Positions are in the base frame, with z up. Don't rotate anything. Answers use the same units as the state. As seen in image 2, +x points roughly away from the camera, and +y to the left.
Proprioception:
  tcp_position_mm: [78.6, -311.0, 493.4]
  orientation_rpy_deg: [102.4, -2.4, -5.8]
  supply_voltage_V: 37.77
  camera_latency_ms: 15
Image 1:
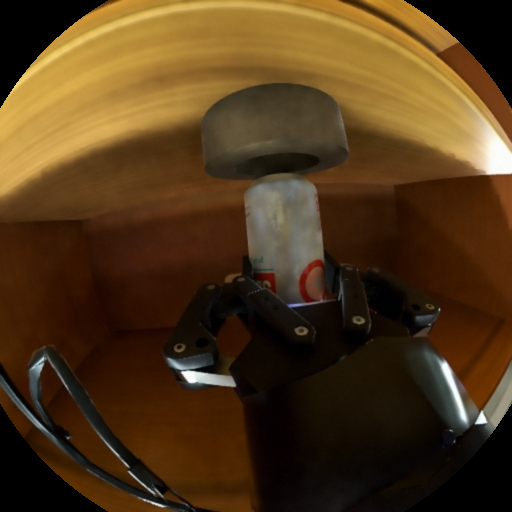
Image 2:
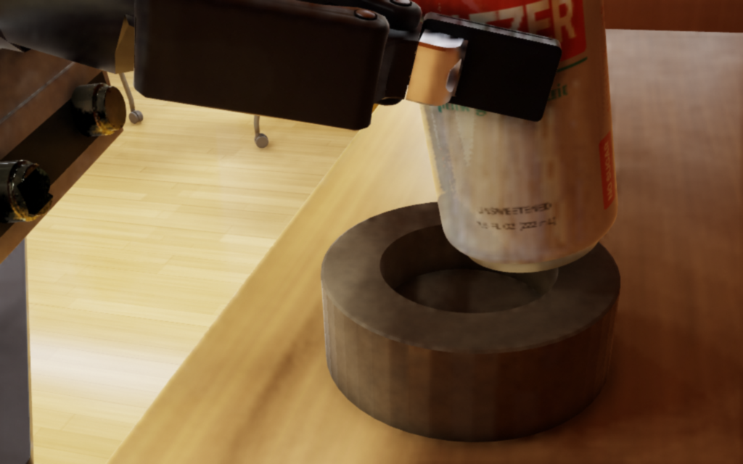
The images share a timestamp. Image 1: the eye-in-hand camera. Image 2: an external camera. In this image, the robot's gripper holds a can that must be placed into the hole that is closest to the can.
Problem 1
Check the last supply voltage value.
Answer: 37.77 V
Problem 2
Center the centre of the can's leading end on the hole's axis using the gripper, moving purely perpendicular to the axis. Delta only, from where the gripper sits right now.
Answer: [-1.6, 21.1, 0.0]
